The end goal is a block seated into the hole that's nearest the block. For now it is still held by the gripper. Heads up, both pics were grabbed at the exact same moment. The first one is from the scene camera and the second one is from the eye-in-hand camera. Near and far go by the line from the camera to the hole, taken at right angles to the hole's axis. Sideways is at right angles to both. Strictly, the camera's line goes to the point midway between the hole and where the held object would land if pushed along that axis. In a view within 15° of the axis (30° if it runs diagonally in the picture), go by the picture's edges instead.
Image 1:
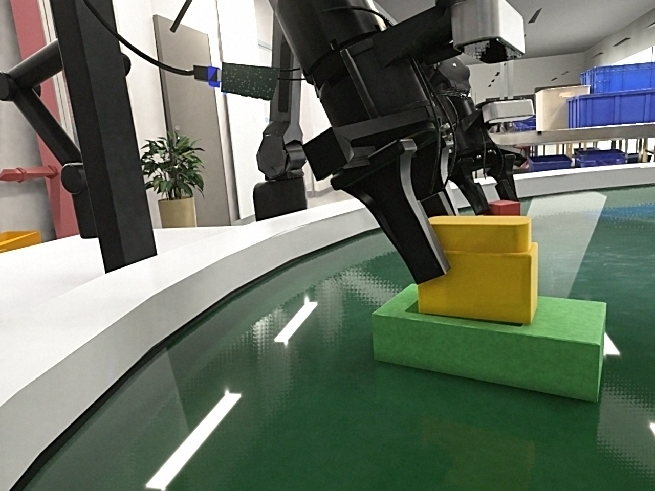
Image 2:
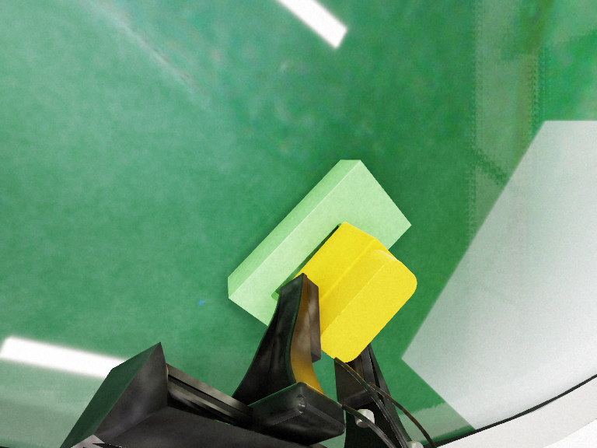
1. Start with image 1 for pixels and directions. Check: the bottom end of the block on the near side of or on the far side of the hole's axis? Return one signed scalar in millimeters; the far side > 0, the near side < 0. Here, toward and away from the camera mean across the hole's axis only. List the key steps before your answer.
Image 1: leading end at [477, 309], hole at [467, 308]
Image 2: leading end at [328, 268], hole at [322, 274]
Let g be the gap along the axis, d the offset away from image 1's camera, and s the offset to the right in image 1
s ≈ 5.6 mm
In image 1 it looks -0.2 mm out along the axis: 0.94 g + 0.34 d = -0.2
In image 2 it looks -0.1 mm out along the axis: 0.54 g - 0.78 d - 0.31 s = -0.1
Solving: g = 0.4 mm, d = -1.8 mm
=> -1.8
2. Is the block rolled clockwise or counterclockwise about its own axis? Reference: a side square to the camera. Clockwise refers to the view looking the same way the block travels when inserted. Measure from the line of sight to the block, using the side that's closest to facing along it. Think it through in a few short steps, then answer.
Across its leading end, its midline runs from [426, 304] to [534, 314]
Square to the camera, that would run from [423, 308] to [534, 310]
So it's rolled about 13° clockwise
=> Clockwise
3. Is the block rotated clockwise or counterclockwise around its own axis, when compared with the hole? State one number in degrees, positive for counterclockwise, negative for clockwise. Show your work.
Across its leading end, its midline runs from [426, 304] to [534, 314]
Matched to the hole, that would run from [426, 303] to [534, 315]
So it's rolled about 2° counterclockwise
=> +2
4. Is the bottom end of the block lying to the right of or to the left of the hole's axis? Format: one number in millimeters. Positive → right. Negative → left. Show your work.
Leading end at [477, 309], hole at [467, 308]
Gap along the axis ≈ 0.5 mm
Pushed straight in, it lands at [477, 309]
Its miss has a component of 9.8 px right
Scale that way ≈ 1.73 px/mm
Offset = 9.8 / 1.73 = 5.7 mm
=> +5.7
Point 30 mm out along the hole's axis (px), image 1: [466, 260]
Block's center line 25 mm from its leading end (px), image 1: [476, 269]
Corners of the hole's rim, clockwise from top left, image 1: [403, 311], [424, 294], [532, 305], [521, 327]
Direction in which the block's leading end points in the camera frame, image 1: [0.08, 0.97, 0.21]
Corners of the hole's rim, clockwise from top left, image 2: [340, 222], [370, 254], [305, 323], [269, 296]
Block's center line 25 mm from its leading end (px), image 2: [344, 285]
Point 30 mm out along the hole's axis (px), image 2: [340, 295]
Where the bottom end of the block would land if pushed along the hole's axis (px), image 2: [328, 268]
